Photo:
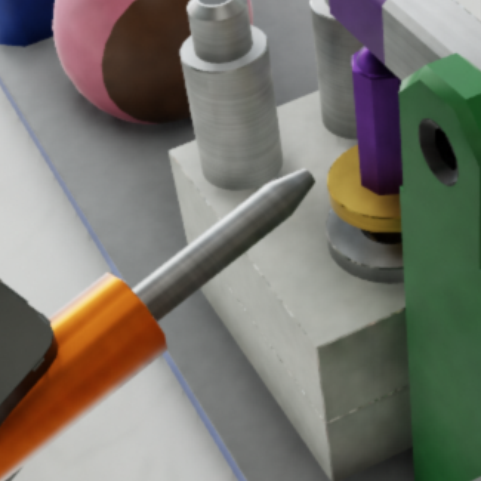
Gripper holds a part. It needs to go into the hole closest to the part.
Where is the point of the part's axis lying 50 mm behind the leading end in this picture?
(44, 384)

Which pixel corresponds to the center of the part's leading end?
(308, 176)

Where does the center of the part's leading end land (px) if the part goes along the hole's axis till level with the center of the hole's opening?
(404, 136)

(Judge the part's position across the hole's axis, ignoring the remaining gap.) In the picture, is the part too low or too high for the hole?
It's too high in the picture.

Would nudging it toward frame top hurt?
Yes

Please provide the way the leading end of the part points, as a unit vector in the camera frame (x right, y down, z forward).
[0.77, -0.59, 0.25]

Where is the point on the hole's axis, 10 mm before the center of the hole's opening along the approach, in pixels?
(377, 177)

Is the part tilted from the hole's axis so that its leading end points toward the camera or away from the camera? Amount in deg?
away, 4°

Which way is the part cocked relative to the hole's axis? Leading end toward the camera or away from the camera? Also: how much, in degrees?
away, 4°

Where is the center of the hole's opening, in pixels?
(438, 152)

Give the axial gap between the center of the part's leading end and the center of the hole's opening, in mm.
16.5 mm

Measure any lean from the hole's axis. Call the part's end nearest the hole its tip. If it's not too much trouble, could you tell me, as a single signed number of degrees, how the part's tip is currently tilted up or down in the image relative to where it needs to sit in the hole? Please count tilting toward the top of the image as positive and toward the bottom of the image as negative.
+15°

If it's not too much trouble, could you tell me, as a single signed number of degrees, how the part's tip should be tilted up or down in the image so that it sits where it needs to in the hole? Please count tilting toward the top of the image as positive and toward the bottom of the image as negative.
-15°

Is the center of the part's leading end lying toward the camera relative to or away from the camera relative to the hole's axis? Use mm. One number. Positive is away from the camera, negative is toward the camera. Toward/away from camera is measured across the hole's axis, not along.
9.3

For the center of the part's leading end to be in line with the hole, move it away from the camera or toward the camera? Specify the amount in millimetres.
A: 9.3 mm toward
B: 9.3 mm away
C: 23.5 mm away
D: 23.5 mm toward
A
